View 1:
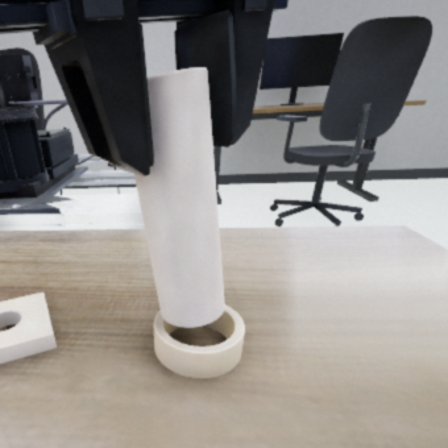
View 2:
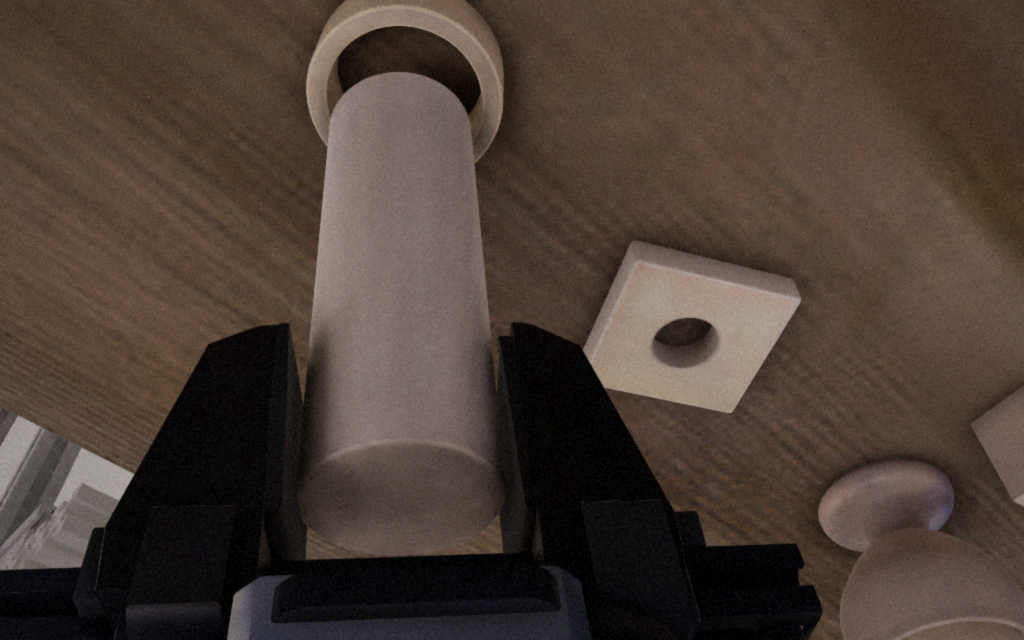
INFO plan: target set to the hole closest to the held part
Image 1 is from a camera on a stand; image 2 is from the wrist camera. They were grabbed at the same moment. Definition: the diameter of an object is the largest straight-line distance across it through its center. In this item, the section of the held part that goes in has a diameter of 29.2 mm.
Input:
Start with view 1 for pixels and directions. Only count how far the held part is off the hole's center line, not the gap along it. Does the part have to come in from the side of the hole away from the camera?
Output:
Yes
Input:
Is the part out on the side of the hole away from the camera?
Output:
Yes
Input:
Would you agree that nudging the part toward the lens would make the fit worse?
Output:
No
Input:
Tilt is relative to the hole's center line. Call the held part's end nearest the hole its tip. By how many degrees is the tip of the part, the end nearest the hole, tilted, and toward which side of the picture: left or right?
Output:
8.1° to the right
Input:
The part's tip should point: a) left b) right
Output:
a
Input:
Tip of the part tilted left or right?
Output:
Right
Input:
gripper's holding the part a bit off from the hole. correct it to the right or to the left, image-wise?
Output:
to the right
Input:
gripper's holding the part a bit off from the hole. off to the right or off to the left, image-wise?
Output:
to the left
